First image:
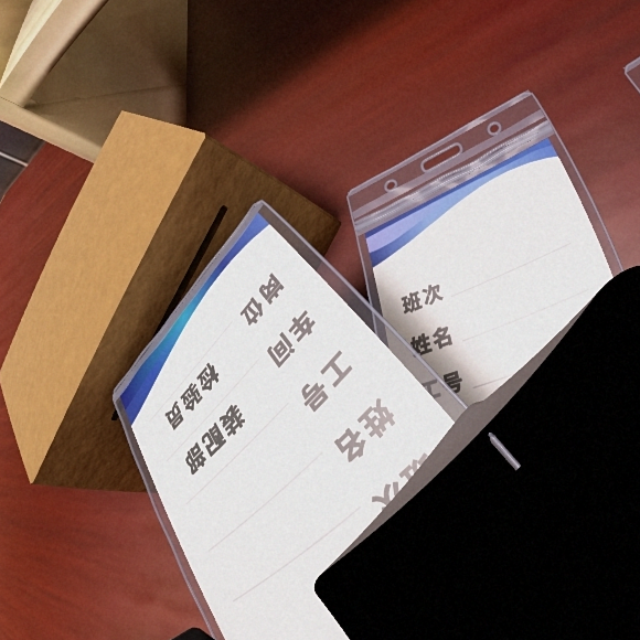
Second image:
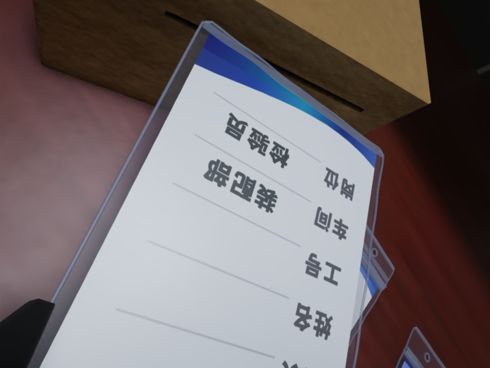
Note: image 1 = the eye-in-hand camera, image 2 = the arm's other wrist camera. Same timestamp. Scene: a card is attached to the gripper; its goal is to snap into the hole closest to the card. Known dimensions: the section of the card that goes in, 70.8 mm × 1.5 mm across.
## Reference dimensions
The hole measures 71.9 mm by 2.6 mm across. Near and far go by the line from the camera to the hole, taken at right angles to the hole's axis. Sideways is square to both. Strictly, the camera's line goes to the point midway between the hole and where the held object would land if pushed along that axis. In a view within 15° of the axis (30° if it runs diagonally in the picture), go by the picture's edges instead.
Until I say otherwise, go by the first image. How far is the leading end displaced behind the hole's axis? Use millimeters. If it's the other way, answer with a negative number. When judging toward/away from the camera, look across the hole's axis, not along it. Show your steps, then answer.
The first image: leading end at (178, 305), hole at (165, 320)
The second image: leading end at (307, 93), hole at (280, 70)
Let g be the gap along the axis, d the offset away from the first image's camera, and s the offset to the right in the first image
s ≈ 5.4 mm
In the first image it looks -0.5 mm out along the axis: 0.63 g + 0.78 d - 0.02 s = -0.5
In the second image it looks 8.5 mm across the axis (right is positive): -0.82 d + 0.57 s = 8.5
Solving: g = 7.6 mm, d = -6.6 mm
Answer: -6.6
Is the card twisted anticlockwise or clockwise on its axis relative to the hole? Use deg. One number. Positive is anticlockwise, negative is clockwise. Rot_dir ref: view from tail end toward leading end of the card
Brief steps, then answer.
Across its leading end, its midline runs from (113, 391) to (257, 199)
Matched to the hole, that would run from (114, 392) to (255, 198)
So it's rolled about 1° clockwise
Answer: -1
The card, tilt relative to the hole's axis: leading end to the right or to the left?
right
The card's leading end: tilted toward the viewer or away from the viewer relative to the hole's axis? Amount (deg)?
toward, 6 degrees
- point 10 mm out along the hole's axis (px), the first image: (181, 337)
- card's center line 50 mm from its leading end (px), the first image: (269, 460)
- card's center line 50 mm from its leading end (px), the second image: (261, 255)
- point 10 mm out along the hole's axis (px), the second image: (278, 97)
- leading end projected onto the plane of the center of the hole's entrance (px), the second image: (307, 72)
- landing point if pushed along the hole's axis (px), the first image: (166, 293)
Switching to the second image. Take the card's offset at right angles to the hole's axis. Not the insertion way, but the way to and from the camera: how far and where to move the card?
1.1 mm closer to the camera
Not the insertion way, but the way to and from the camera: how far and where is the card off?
1.1 mm too far from the camera
